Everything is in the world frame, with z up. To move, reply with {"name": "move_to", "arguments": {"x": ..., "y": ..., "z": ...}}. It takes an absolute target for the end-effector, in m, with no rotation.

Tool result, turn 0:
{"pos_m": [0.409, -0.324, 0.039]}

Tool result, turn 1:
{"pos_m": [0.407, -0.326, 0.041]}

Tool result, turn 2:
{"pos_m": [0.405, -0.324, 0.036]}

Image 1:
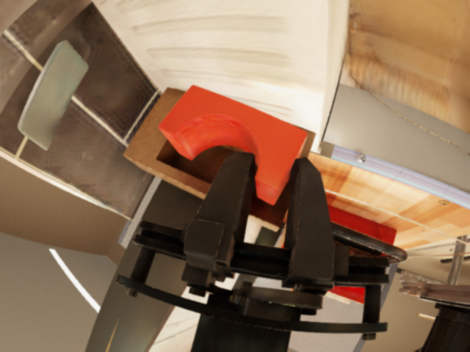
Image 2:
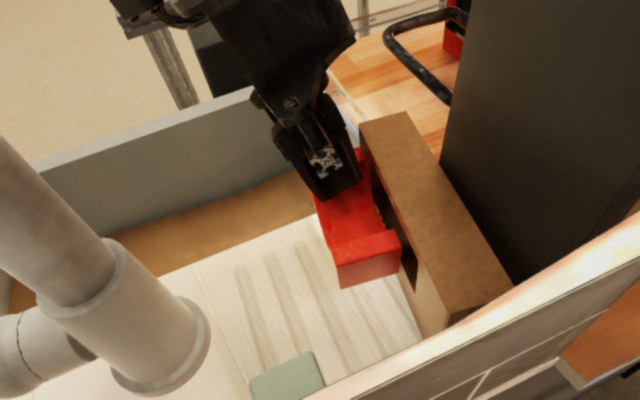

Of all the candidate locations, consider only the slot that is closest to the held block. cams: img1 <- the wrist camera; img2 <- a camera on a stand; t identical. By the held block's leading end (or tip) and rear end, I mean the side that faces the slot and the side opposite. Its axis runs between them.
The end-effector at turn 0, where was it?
[0.409, -0.324, 0.039]

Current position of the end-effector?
[0.405, -0.324, 0.036]
